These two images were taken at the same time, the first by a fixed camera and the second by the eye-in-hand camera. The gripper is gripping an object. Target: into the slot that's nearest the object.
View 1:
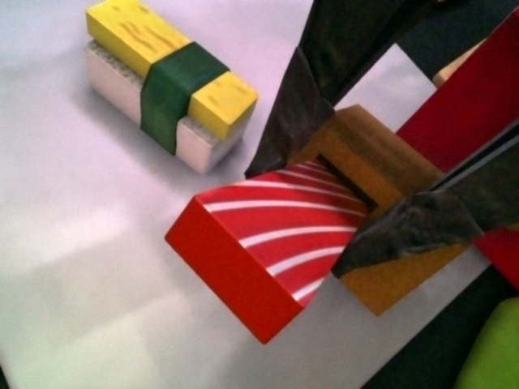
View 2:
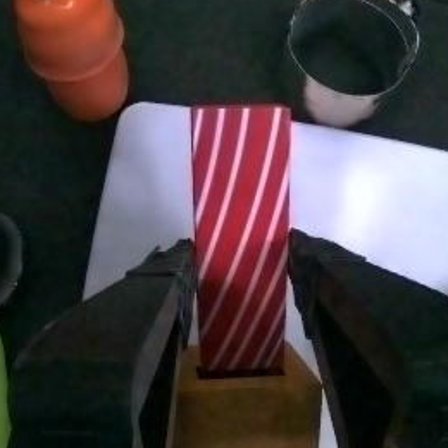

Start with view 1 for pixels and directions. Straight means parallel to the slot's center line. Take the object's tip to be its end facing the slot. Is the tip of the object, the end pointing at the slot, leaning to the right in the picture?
No

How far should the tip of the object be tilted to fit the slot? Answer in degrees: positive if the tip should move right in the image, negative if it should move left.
+9°

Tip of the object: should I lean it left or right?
Right.

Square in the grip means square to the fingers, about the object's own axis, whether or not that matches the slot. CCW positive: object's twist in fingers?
+4°

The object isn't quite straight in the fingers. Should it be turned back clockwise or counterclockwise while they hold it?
It should be turned back clockwise, 4 degrees.

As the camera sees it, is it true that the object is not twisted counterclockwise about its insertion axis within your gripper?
No

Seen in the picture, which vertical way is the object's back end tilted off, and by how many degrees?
Up, 10°

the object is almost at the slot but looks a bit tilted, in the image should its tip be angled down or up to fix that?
its tip should be angled up.

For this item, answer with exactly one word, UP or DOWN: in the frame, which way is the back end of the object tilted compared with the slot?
UP

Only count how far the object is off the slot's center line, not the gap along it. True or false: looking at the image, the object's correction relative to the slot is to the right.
True
